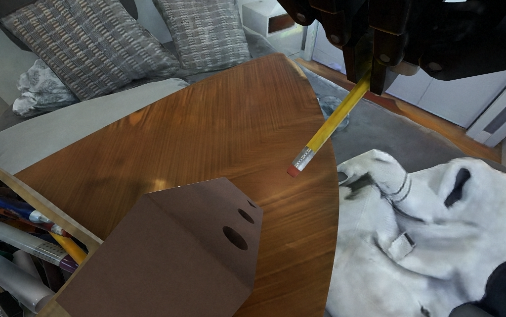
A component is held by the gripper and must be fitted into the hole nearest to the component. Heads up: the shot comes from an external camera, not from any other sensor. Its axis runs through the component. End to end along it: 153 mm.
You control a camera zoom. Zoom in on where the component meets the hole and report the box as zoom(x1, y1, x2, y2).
zoom(190, 130, 330, 270)
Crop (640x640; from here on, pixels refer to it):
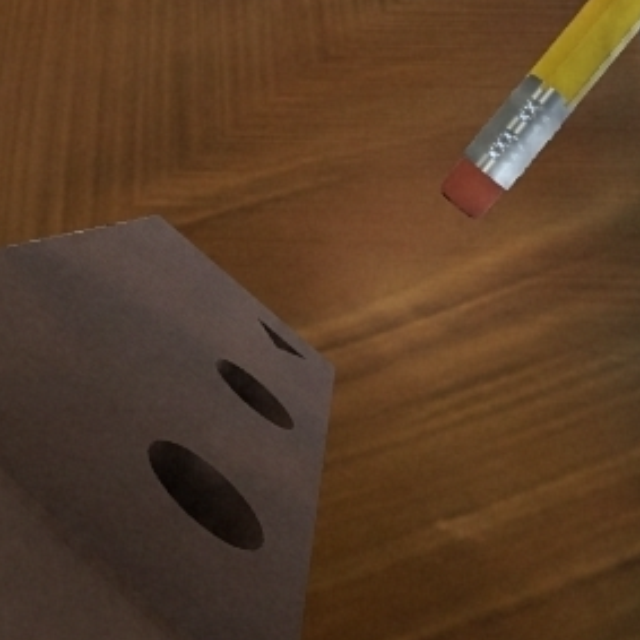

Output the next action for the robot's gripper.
Shift the component 4.2 mm left and 4.8 mm towards the camera. Then push it straight in.

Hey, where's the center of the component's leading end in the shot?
(455, 207)

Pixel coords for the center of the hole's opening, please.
(254, 393)

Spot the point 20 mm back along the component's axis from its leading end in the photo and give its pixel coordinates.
(556, 85)

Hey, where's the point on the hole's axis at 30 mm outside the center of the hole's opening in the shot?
(411, 207)

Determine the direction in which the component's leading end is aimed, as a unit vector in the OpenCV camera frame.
[-0.63, 0.77, 0.02]

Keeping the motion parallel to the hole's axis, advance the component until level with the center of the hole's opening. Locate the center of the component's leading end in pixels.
(285, 409)

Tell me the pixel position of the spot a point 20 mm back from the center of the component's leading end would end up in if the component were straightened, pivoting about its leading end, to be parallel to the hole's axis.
(557, 86)
